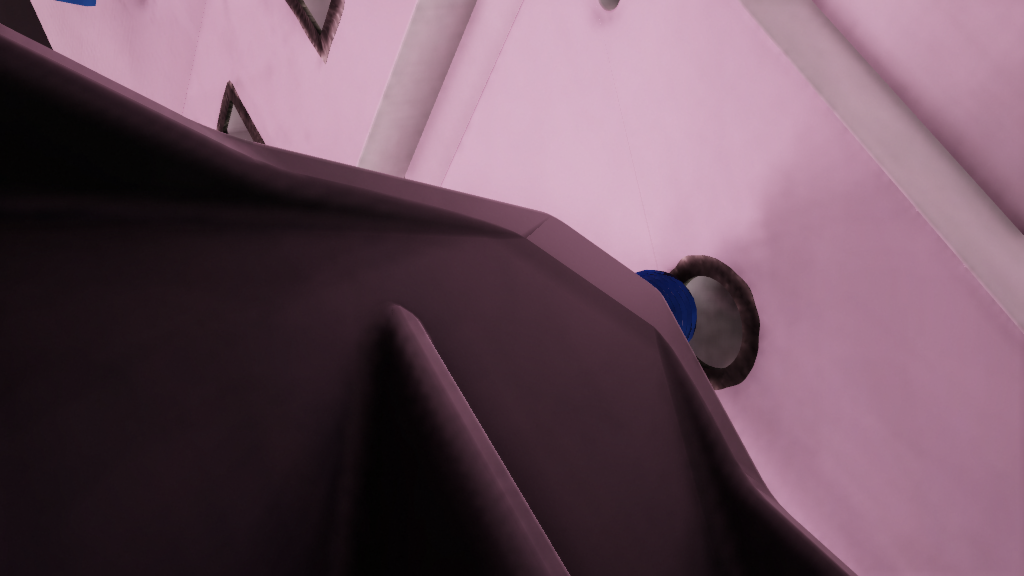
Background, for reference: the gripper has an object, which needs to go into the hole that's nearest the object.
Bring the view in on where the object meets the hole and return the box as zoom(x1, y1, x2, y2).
zoom(560, 180, 800, 420)
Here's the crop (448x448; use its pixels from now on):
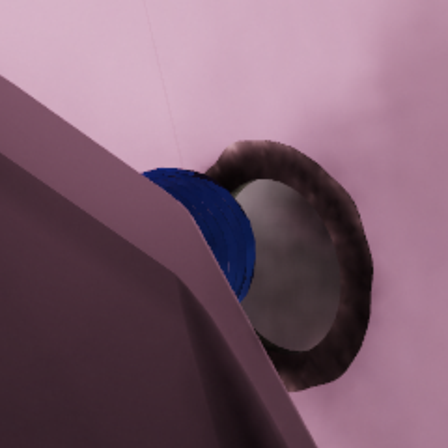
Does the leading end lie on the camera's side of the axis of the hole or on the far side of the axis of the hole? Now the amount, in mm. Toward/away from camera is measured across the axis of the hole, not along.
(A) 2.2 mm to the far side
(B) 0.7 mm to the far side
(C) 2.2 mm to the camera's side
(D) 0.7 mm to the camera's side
A
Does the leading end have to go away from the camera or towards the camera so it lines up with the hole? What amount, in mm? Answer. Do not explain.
Towards, 2.2 mm
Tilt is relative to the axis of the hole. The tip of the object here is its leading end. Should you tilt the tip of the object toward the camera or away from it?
toward
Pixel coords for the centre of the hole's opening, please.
(274, 267)
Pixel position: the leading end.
(177, 249)
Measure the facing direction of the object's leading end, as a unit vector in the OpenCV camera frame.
[0.46, -0.12, 0.88]
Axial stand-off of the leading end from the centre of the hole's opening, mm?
3.8 mm
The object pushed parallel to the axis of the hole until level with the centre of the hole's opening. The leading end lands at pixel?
(233, 234)
